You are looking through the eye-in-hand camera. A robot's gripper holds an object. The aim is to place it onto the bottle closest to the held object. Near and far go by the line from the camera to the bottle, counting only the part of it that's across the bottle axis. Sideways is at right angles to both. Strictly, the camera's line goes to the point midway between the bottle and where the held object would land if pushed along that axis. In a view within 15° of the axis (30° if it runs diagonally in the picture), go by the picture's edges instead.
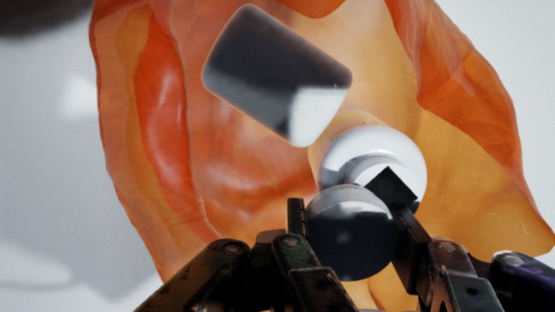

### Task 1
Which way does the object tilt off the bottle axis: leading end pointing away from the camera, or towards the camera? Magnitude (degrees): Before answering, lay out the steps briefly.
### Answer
Leading end at (343, 220)
10 mm back along its center line: (347, 234)
If it were straight, that would be at (347, 230)
The difference has a component of 2.8 px away from the camera
At about 2.2 px/mm, that's 2.8 / 2.2 = 1.3 mm
Its back end leans asin(1.3 / 10) = 7° that way, so its leading end points towards the camera
Final answer: Towards, 7°
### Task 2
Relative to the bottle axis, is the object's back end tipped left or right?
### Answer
Left
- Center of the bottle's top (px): (385, 197)
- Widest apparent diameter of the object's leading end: 83 px
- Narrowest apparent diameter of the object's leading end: 69 px
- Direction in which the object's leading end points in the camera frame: [0.01, -0.40, 0.92]
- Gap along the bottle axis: 4.0 mm
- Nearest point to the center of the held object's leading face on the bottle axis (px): (387, 200)
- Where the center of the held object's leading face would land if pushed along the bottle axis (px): (342, 217)
